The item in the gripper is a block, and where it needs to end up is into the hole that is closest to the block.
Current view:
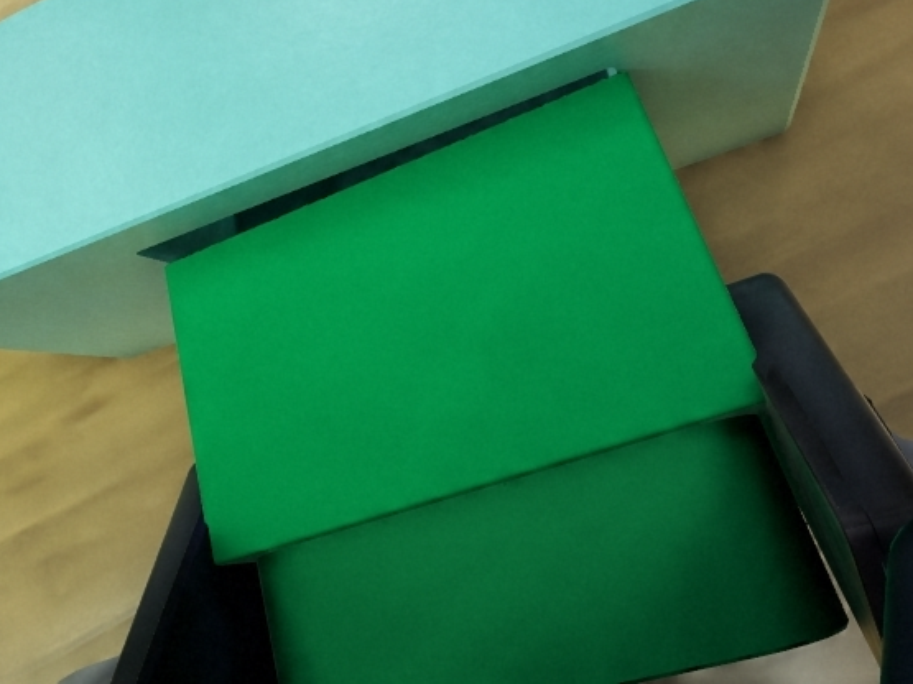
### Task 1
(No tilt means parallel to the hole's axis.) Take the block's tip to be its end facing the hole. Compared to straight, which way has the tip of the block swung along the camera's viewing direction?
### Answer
Away from the camera
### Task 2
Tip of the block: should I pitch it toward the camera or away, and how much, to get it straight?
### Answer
Toward, 7°
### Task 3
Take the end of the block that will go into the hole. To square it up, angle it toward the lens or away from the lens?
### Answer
Toward the lens
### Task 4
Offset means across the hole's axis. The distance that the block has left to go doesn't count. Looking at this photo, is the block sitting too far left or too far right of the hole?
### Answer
It's sitting too far right.
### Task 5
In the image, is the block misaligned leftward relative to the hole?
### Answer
No
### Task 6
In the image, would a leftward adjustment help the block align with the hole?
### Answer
Yes
